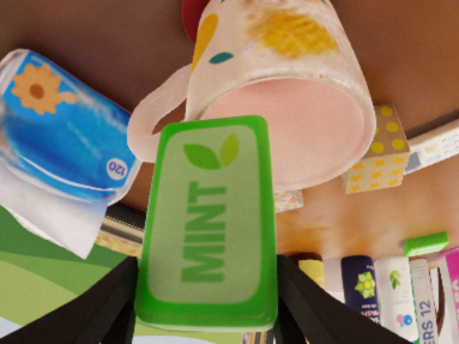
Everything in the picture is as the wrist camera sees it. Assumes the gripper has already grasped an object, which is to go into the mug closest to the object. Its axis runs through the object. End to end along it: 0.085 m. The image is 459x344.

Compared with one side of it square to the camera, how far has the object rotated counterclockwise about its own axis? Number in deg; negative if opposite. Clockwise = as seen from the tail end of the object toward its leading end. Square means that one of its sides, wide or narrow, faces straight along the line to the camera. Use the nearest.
13
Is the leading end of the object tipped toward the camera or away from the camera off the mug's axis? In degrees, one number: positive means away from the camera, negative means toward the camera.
0
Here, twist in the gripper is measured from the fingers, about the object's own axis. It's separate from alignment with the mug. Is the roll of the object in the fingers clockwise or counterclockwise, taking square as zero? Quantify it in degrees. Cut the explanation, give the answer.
14° counterclockwise
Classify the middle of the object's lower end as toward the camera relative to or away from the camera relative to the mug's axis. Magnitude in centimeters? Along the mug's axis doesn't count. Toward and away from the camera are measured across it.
1.24 cm toward
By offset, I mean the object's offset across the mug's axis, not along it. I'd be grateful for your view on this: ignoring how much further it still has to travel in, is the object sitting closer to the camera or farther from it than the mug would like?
closer
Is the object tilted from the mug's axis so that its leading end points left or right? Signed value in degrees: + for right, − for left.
0
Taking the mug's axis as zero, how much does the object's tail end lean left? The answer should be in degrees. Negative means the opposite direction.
0
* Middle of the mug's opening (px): (281, 145)
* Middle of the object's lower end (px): (217, 132)
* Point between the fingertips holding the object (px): (205, 269)
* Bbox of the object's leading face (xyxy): [164, 110, 266, 150]
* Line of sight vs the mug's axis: 53°
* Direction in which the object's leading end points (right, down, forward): [0.04, -0.80, 0.60]
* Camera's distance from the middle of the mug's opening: 16.1 cm
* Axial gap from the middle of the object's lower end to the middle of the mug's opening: 0.09 cm
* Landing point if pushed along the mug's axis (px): (217, 130)
